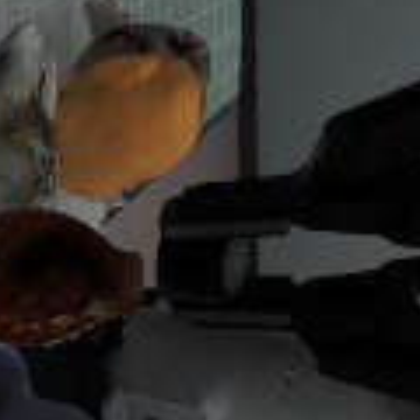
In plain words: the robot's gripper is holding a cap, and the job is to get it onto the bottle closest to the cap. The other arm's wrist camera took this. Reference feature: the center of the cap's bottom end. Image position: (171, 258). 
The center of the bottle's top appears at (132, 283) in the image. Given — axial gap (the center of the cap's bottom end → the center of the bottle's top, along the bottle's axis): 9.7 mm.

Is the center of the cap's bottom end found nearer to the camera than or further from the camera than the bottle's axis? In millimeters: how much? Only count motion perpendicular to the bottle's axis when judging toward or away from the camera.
Unclear from this view: somewhere between 2.0 mm nearer and 14.0 mm further. A closer look or another angle would help.
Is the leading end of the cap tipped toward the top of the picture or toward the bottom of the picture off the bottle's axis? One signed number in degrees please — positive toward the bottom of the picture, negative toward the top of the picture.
-0.9
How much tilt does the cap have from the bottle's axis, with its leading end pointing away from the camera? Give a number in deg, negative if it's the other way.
1.7
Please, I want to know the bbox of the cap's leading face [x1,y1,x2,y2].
[154, 216, 187, 299]
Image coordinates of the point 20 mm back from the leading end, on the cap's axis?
(232, 261)
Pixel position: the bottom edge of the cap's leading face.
(166, 300)
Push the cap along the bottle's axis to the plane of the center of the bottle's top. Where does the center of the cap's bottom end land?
(144, 257)
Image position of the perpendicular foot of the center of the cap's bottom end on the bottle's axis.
(159, 285)
